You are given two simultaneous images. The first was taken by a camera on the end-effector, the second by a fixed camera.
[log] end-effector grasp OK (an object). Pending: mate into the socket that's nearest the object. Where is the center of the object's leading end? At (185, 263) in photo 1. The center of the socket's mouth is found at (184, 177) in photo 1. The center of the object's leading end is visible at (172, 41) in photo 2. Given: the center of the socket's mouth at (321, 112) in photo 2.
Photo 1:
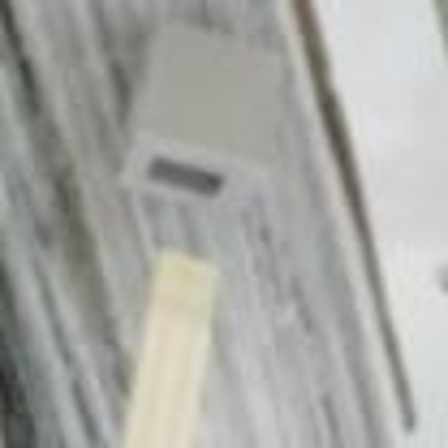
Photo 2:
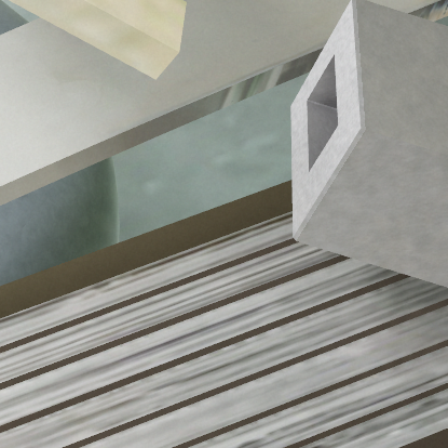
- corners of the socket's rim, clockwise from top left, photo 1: (153, 155), (226, 177), (214, 197), (143, 177)
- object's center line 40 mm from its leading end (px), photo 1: (162, 405)
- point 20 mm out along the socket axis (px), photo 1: (172, 248)
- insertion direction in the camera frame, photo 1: [0.15, -0.93, 0.32]
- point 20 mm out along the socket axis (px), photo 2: (200, 74)
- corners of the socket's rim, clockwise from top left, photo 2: (334, 52), (338, 125), (308, 173), (306, 100)
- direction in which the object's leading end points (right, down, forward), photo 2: [0.88, 0.44, 0.16]
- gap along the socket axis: 26.7 mm
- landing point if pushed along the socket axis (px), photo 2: (339, 93)
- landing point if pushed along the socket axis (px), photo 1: (201, 167)
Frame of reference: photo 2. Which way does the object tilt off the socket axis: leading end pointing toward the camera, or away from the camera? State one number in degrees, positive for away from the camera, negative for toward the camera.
5
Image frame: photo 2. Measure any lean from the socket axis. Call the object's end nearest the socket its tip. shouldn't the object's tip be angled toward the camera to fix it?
yes
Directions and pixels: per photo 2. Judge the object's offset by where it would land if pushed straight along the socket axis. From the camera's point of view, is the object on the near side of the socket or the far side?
The near side.
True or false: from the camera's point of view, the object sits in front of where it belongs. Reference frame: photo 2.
True
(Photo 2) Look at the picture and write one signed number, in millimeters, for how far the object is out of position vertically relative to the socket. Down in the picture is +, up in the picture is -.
-3.5 mm
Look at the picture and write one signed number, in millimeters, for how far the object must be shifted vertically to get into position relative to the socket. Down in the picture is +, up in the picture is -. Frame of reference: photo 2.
+3.5 mm
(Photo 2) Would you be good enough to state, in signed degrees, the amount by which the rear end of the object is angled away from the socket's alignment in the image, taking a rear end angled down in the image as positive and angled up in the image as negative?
-11°
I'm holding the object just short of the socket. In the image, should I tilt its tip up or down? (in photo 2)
Up
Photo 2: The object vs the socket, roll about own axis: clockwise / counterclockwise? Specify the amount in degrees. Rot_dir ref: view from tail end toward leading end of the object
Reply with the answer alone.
counterclockwise, 2°
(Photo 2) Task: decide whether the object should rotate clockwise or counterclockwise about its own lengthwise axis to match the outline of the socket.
clockwise
